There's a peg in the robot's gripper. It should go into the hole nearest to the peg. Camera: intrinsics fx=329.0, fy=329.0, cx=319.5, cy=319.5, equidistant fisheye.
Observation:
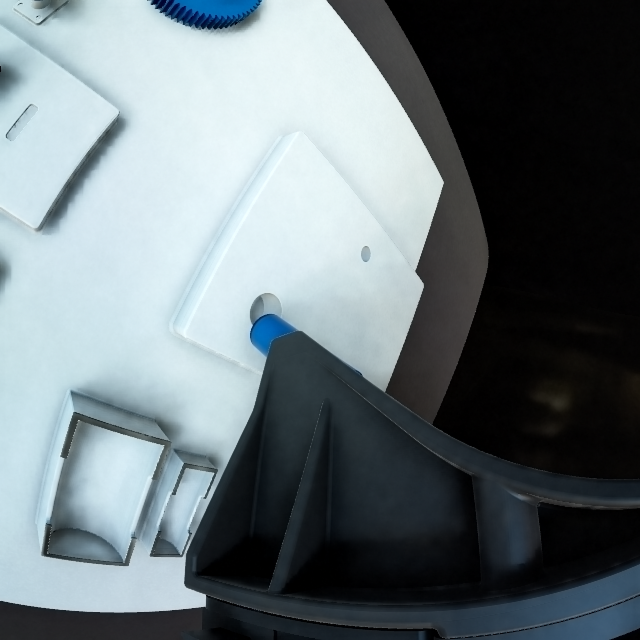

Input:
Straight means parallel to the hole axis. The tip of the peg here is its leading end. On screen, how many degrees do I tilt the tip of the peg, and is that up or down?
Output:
13°, down

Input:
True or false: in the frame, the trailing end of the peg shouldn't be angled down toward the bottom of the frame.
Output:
True

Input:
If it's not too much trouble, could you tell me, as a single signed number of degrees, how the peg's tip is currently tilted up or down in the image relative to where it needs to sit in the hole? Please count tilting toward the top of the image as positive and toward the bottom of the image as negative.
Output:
+13°

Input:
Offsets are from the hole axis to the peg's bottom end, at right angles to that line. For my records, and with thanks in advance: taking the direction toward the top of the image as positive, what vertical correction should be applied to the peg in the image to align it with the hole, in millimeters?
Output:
+7.6 mm

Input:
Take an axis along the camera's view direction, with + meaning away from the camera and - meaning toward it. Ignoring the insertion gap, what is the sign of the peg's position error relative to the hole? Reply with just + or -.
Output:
-
